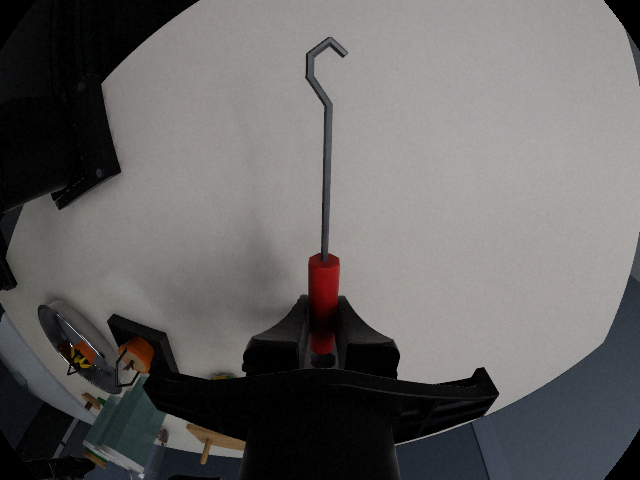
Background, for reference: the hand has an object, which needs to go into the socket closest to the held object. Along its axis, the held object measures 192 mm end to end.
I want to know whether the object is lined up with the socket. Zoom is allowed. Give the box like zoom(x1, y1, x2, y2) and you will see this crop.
zoom(280, 280, 400, 400)
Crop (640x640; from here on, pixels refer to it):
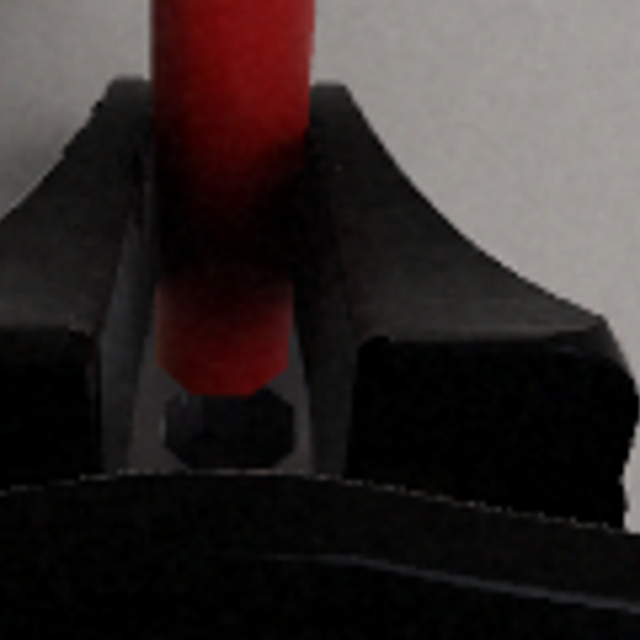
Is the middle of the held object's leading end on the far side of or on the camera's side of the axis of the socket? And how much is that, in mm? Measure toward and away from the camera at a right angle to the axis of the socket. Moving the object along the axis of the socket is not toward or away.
camera's side, 3 mm
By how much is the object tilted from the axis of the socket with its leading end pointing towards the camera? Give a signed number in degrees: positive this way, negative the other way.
-1.6
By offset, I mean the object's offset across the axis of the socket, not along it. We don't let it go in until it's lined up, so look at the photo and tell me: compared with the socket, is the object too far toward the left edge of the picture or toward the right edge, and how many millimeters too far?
Toward the left edge, 2 mm
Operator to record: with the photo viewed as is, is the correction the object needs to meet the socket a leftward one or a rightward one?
Rightward
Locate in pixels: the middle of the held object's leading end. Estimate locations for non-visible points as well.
[221, 350]
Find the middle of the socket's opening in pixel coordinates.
[229, 426]
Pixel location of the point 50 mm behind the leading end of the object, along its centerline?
[230, 70]
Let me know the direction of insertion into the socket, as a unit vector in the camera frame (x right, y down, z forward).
[-0.04, 0.91, 0.41]
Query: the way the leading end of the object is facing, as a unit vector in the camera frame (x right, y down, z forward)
[-0.02, 0.90, 0.44]
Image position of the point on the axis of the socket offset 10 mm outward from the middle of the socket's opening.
[232, 384]
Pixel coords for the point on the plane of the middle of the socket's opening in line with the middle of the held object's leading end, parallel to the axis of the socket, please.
[215, 439]
